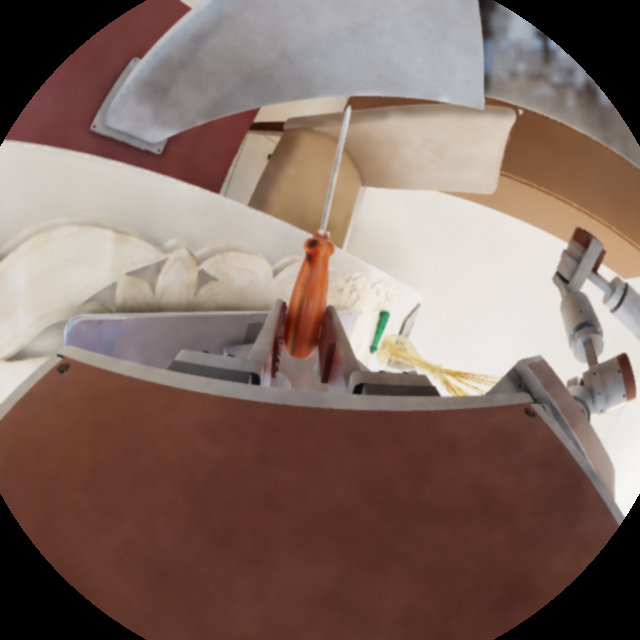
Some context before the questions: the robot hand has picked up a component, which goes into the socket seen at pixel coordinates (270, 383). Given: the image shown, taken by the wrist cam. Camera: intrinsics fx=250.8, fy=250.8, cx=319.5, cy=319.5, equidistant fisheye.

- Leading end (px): (297, 356)
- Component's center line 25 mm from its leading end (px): (305, 314)
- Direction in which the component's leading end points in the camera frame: [-0.20, 0.95, 0.26]
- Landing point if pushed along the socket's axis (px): (293, 377)
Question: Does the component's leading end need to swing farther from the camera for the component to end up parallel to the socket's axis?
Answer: Yes
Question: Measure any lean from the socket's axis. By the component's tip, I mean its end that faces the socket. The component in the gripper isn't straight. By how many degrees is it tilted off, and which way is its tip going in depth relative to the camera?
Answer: 9.5°, tip toward the camera
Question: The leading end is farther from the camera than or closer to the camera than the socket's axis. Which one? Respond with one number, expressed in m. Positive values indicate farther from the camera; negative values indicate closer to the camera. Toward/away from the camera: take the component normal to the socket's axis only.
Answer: 0.008
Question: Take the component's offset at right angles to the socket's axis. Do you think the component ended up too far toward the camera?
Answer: No
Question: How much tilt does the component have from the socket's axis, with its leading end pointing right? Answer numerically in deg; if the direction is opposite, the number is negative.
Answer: -0.3
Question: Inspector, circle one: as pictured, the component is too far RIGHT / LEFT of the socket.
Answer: Right
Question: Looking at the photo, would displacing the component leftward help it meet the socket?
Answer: Yes
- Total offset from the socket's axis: 0.016 m
